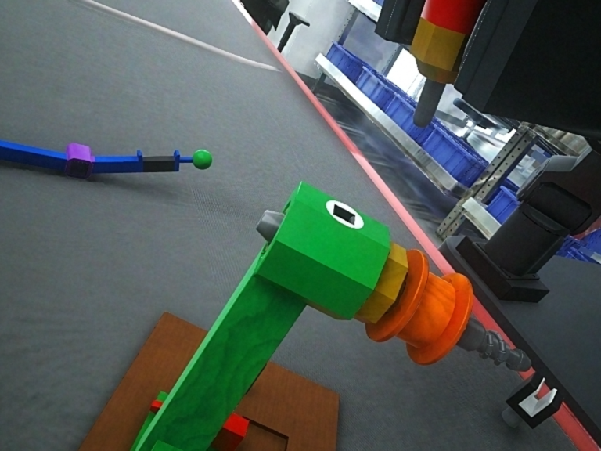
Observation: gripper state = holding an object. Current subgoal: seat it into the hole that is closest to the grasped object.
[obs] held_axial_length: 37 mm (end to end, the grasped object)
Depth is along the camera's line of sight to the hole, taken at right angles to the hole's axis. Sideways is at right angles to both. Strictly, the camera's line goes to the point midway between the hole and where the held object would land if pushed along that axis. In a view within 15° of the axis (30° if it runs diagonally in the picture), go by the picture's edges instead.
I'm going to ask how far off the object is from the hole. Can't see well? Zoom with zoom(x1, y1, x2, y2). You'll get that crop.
zoom(230, 0, 600, 370)
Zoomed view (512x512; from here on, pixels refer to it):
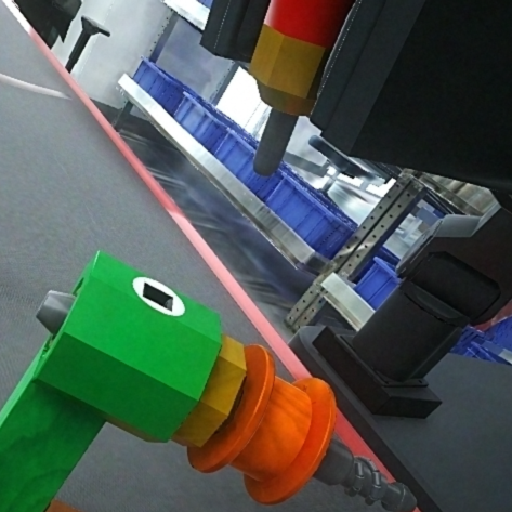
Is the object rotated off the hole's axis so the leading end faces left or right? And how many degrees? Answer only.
13° right
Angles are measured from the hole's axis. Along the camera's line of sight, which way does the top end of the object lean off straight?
Toward the camera
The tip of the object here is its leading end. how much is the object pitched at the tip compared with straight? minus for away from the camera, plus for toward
-11°
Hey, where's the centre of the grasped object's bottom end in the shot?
[262, 173]
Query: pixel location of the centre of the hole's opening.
[158, 296]
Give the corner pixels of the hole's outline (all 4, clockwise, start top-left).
[146, 282], [172, 296], [171, 310], [144, 295]
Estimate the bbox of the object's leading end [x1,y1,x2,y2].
[250, 167, 274, 179]
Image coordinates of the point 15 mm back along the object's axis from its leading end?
[291, 94]
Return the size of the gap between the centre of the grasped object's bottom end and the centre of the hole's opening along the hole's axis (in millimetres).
33.7
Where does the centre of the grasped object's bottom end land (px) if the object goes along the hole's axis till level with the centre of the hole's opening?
[171, 307]
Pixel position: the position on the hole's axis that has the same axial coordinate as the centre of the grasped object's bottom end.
[246, 162]
